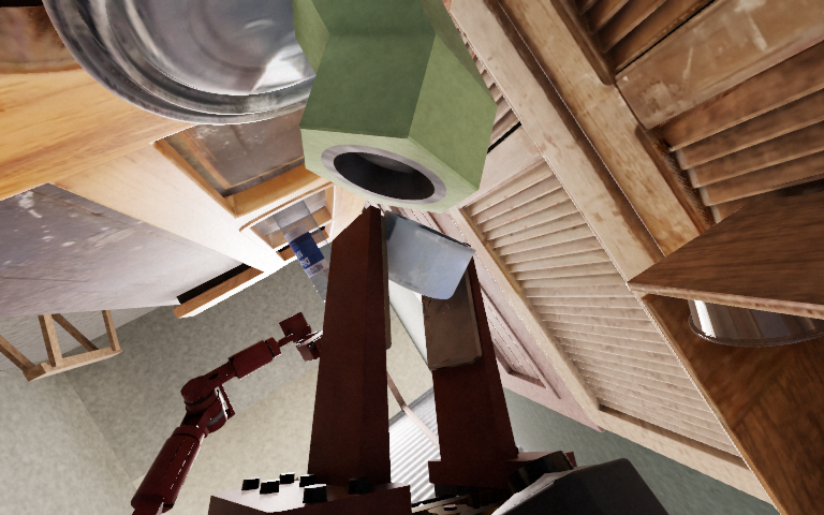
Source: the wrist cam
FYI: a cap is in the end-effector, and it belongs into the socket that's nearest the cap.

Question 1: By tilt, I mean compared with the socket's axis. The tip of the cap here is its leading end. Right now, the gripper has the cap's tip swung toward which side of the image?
Right

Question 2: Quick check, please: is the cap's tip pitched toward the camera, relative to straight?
Yes

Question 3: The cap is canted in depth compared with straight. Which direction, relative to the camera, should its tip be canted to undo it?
Away from the camera

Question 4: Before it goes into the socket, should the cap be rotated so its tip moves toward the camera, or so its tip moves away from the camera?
It should be rotated so its tip moves away from the camera.

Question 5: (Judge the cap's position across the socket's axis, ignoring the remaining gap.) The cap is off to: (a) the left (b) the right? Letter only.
b

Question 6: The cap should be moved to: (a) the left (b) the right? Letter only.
a

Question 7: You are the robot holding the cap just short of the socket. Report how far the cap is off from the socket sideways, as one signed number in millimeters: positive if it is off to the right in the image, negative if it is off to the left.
+18.3 mm
